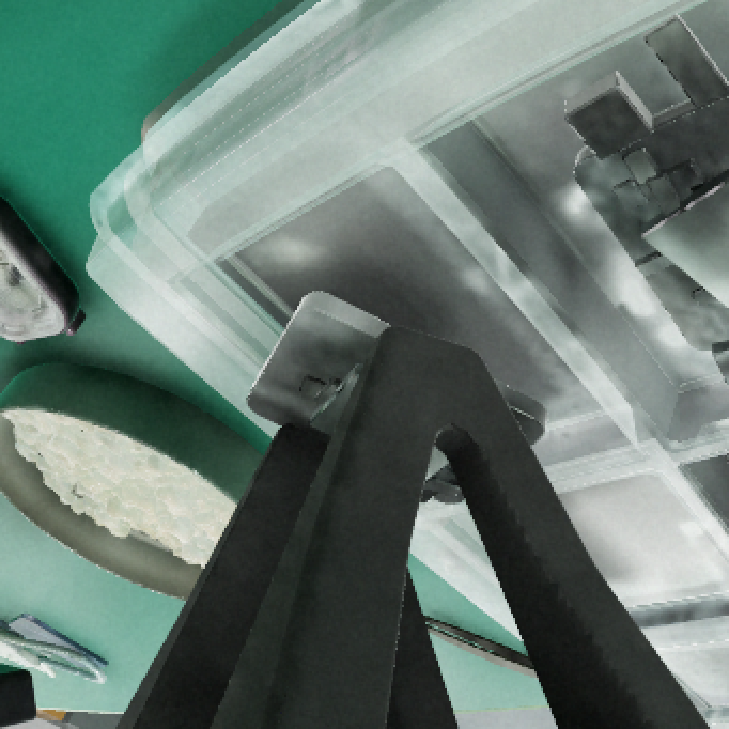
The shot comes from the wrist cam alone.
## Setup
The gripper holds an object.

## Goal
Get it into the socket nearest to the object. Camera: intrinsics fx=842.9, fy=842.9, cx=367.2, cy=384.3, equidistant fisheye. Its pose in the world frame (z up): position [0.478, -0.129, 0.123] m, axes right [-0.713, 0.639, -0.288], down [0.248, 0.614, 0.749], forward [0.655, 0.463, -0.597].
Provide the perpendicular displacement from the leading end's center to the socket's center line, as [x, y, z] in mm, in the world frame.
[1.4, 2.1, 0.0]
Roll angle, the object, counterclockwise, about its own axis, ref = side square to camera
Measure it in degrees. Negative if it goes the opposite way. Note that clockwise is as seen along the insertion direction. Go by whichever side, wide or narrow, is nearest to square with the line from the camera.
-15
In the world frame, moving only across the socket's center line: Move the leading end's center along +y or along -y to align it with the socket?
+y
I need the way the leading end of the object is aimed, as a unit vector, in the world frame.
[0.02, -0.02, -1.00]
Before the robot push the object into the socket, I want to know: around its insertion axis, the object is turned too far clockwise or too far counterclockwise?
Too far counterclockwise
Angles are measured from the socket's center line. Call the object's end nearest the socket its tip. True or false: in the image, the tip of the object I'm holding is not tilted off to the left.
False
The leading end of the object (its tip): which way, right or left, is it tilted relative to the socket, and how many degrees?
Left, 2°
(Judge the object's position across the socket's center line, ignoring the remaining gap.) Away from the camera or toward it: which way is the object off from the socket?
toward
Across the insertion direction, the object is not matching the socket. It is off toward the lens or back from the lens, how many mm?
Toward the lens, 2.4 mm.
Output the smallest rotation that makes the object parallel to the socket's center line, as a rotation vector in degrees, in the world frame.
[1, 1, 0]
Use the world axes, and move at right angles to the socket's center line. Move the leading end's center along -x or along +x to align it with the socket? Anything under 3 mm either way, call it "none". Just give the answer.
none
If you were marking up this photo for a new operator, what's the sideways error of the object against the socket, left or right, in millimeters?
Left, 0.8 mm
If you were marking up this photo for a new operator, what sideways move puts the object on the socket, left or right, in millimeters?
Right, 0.8 mm
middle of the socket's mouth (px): [410, 368]
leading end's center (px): [393, 400]
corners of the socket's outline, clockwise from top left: [178, 280], [387, 158], [636, 456], [424, 503]
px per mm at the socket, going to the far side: 4.0
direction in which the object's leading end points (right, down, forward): [0.26, -0.75, 0.60]
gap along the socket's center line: 8.6 mm
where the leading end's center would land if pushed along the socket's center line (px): [408, 357]
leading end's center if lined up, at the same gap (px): [395, 411]
